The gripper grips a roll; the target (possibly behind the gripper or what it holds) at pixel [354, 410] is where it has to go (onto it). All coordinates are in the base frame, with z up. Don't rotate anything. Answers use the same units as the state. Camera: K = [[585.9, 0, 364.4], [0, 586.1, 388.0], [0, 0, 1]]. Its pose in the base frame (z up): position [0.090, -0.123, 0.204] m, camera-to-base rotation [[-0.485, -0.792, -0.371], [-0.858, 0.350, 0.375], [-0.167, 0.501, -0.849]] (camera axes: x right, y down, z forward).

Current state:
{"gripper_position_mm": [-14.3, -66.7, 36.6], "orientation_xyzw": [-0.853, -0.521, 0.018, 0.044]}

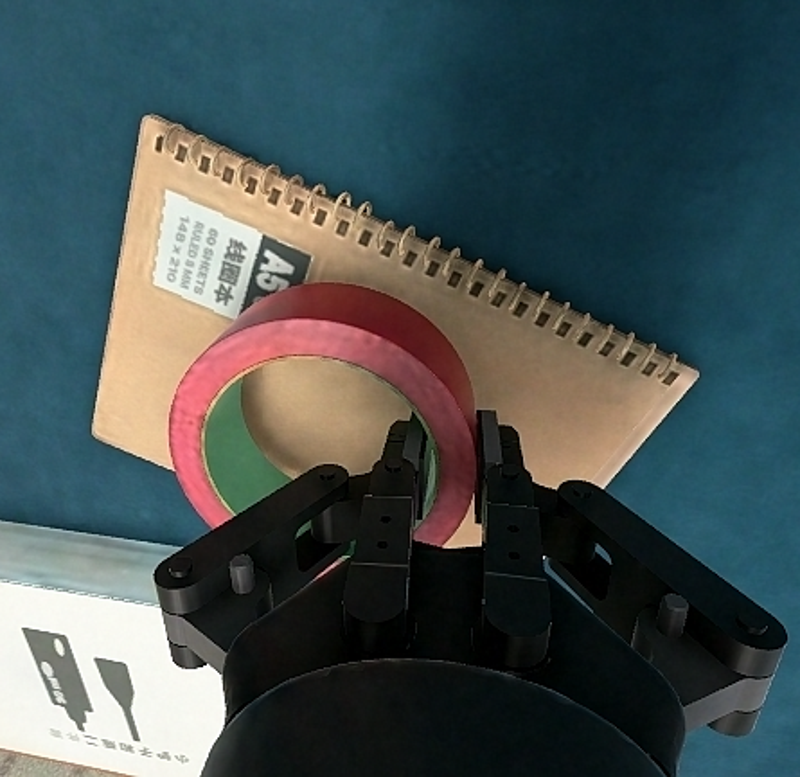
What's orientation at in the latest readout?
[-0.853, -0.521, 0.018, 0.044]
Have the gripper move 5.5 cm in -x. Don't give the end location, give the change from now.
[-55.0, 0.0, 0.0]
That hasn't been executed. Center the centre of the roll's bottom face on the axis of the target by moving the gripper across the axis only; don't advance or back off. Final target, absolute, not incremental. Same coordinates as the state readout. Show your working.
Now at [-14.3, -66.7, 36.6]
Move by [-7.8, 0.1, 0.0]
x: -14.3 - 7.8 = -22.1
y: -66.7 + 0.1 = -66.6
z: 36.6 + 0.0 = 36.6
So: [-22.1, -66.6, 36.6]
